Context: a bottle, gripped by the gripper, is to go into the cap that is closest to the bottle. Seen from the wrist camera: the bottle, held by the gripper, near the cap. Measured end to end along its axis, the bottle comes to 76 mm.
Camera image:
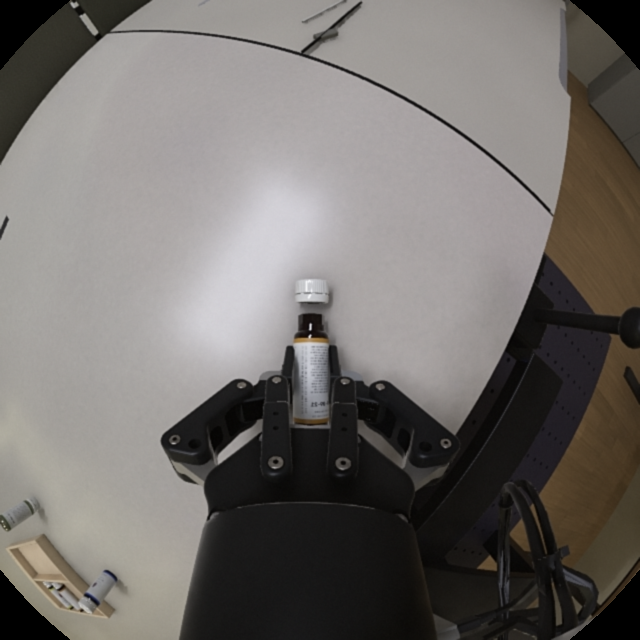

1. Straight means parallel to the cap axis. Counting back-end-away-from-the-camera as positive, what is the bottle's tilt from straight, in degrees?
-9 degrees
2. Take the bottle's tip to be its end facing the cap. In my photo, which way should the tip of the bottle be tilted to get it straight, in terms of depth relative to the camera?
Toward the camera
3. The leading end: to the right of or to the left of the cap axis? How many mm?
0 mm
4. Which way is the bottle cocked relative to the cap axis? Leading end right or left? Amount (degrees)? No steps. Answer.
0 degrees
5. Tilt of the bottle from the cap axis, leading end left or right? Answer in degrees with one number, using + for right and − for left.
0
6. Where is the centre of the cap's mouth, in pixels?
(311, 302)
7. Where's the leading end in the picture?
(311, 315)
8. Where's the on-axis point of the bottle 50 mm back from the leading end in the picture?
(311, 389)
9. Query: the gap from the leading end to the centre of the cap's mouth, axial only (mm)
9 mm
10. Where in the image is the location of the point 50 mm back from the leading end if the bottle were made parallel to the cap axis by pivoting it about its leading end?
(310, 387)
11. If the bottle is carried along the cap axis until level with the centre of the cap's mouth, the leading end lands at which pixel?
(311, 302)
